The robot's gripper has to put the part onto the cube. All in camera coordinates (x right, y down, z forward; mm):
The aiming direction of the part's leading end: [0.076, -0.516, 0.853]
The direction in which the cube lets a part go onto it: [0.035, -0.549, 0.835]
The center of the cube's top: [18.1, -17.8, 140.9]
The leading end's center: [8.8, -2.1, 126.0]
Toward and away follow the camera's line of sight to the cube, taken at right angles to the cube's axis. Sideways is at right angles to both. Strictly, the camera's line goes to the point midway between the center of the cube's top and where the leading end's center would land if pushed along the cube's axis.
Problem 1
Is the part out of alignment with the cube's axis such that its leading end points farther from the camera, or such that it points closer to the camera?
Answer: farther
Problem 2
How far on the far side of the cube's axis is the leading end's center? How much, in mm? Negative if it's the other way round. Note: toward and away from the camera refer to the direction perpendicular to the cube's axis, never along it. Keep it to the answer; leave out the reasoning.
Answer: +3.6
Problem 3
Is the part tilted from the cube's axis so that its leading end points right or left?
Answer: right
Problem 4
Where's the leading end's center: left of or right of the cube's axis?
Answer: left
